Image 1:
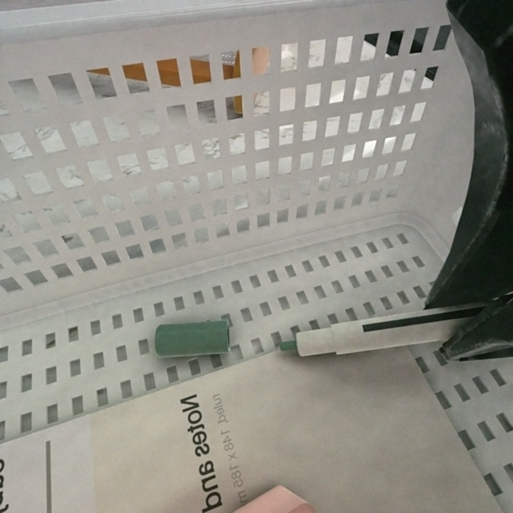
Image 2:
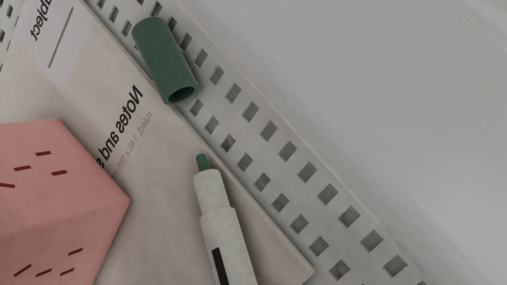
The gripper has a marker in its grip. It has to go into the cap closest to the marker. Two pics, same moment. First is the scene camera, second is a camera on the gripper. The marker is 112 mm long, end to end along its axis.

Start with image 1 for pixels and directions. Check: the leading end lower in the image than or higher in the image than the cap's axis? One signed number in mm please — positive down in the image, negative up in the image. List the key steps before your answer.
Leading end at [279, 347], cap at [228, 335]
Gap along the axis ≈ 21.5 mm
Pushed straight in, it lands at [229, 350]
Its miss has a component of 14.8 px down in the image
Scale that way ≈ 2.41 px/mm
Offset = 14.8 / 2.41 = 6.1 mm
=> 6.1

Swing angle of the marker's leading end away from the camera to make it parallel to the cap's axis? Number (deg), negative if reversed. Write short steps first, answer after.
If it were straight, the marker would be seen about 95° from end-on
It's seen about 81° from end-on
Its back end leans 95 - 81 = 14° towards the camera, so its leading end points away from the camera
=> -14

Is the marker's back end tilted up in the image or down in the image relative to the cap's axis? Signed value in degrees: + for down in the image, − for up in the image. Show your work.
Leading end at [279, 347]
50 mm back along its center line: [401, 329]
If it were straight, that would be at [394, 339]
The difference has a component of 9.3 px up in the image
At about 2.5 px/mm, that's 9.3 / 2.5 = 3.7 mm
Its back end leans asin(3.7 / 50) = 4° that way, so its leading end points down in the image
=> -4
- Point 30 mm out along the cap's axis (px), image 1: [297, 331]
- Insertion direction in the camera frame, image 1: [-1.00, 0.06, -0.03]
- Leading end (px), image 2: [200, 154]
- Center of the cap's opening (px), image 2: [181, 94]
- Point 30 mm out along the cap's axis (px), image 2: [218, 168]
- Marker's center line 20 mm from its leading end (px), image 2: [214, 206]
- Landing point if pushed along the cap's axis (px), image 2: [175, 103]

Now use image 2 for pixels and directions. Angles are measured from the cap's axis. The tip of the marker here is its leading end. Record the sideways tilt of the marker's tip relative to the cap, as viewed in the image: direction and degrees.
Right, 9°
